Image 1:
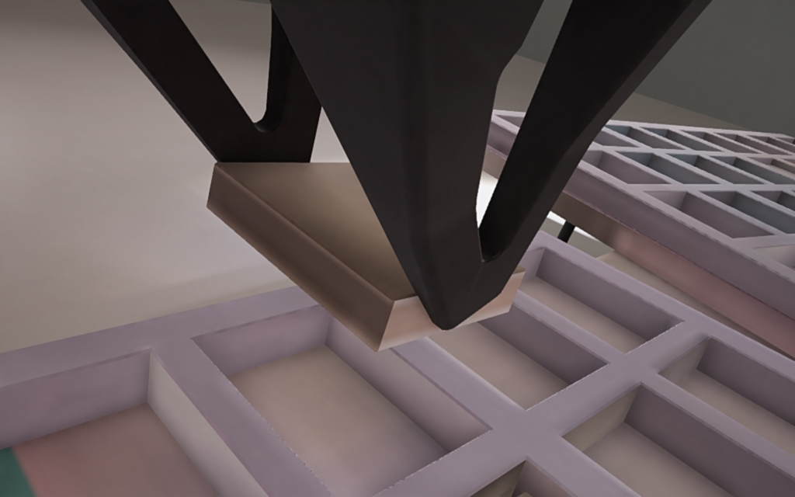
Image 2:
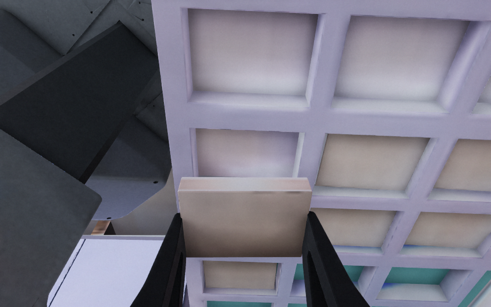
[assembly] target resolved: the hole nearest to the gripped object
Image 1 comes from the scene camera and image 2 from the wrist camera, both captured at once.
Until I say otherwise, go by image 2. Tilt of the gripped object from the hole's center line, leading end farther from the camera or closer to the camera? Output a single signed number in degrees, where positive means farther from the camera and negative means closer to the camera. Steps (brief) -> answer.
If it were straight, the gripped object would be seen about 46° from end-on
It's seen about 42° from end-on
Its rear end leans 46 - 42 = 4° closer to the camera, so its leading end points farther from the camera
Answer: 4
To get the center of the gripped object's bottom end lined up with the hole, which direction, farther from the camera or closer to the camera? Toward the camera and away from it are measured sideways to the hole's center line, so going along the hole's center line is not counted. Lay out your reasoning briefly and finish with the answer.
Image 2: leading end at (244, 211), hole at (246, 164)
Image 1: leading end at (355, 259), hole at (338, 383)
Let g be the gap along the axis, d the offset away from image 2's camera, and s the offset to the right in image 2
s ≈ -0.4 mm
In image 2 it looks 21.0 mm out along the axis: 0.6 g + 0.8 d = 21.0
In image 1 it looks 24.2 mm out along the axis: 0.8 g - 0.44 d - 0.41 s = 24.2
Solving: g = 31.5 mm, d = 2.6 mm
Answer: closer
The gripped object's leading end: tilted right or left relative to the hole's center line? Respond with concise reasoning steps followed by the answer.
Leading end at (244, 211)
10 mm back along its center line: (244, 227)
If it were straight, that would be at (243, 228)
The difference has a component of 0.9 px right
At about 2.39 px/mm, that's 0.9 / 2.39 = 0.4 mm
Its rear end leans asin(0.4 / 10) = 2° that way, so its leading end points left
Answer: left
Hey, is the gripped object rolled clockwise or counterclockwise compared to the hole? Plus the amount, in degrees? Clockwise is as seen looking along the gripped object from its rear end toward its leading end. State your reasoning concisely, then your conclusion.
Across its leading end, its midline runs from (185, 211) to (302, 211)
Matched to the hole, that would run from (185, 210) to (302, 211)
So it's rolled about 1° counterclockwise
Answer: counterclockwise, 1°
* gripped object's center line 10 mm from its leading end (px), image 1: (368, 214)
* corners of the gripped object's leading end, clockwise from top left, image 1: (204, 207), (342, 200), (509, 313), (375, 354)
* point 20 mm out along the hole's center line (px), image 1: (355, 307)
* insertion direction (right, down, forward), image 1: [-0.21, 0.89, 0.41]
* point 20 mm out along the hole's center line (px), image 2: (245, 189)
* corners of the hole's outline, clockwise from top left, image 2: (189, 127), (305, 132), (294, 195), (194, 191)
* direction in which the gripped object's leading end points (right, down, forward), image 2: [-0.02, -0.51, 0.86]
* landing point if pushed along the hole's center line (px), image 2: (245, 167)
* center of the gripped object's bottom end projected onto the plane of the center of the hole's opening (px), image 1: (329, 385)
